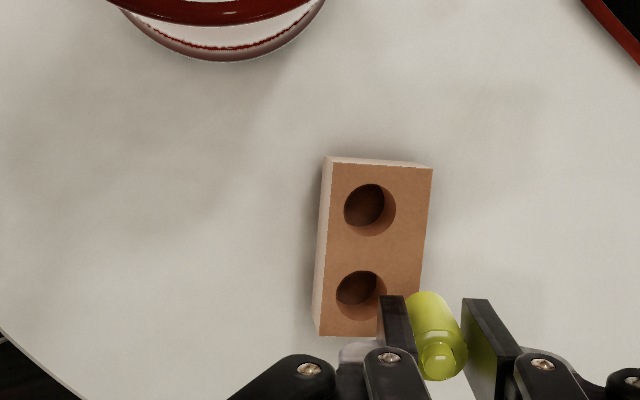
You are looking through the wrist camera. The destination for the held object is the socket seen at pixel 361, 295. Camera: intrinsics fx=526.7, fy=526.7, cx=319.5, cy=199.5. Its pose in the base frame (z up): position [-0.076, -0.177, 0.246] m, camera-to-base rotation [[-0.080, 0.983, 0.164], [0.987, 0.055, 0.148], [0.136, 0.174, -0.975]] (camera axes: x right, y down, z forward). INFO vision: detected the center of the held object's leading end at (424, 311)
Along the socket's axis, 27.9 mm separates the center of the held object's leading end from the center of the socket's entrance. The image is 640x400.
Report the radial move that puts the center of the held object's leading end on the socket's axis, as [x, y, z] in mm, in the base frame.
[5.5, -14.6, 0.0]
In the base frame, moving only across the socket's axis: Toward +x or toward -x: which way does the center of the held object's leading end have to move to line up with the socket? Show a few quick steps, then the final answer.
Move to the right ≈ -15.0 mm, along [-0.08, 1.00, 0.00]
Move toward the bottom of the picture ≈ 4.3 mm, along [1.00, 0.08, 0.00]
x: -15.0 × -0.08 + 4.3 × 1.0 = 5.5 mm
Answer: +x
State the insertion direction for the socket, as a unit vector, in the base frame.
[0.00, 0.00, -1.00]
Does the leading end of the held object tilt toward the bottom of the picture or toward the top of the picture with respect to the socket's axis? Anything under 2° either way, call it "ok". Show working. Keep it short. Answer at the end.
Leading end at (424, 311)
20 mm back along its center line: (434, 347)
If it were straight, that would be at (446, 336)
The difference has a component of 11.3 px toward the bottom of the picture
At about 3.18 px/mm, that's 11.3 / 3.18 = 3.6 mm
Its rear end leans asin(3.6 / 20) = 10° that way, so its leading end points toward the top of the picture
Answer: up
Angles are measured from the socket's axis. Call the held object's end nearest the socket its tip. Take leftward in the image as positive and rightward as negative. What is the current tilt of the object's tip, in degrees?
-10°
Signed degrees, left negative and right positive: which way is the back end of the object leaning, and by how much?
-10°
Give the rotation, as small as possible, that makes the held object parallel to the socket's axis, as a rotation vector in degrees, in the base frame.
[-9, -11, 0]
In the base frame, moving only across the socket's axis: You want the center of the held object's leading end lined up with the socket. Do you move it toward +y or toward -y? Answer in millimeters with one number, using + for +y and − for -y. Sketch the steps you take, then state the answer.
Move to the right ≈ -15.0 mm, along [-0.08, 1.00, 0.00]
Move toward the bottom of the picture ≈ 4.3 mm, along [1.00, 0.08, 0.00]
y: -15.0 × 1.0 + 4.3 × 0.08 = -14.7 mm
Answer: -14.7
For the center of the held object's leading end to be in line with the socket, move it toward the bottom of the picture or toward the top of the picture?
down
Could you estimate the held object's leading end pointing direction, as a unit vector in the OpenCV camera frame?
[0.03, -0.35, 0.94]
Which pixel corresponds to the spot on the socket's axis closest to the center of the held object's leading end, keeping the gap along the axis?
(379, 325)
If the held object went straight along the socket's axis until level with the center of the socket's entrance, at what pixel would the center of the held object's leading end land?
(400, 283)
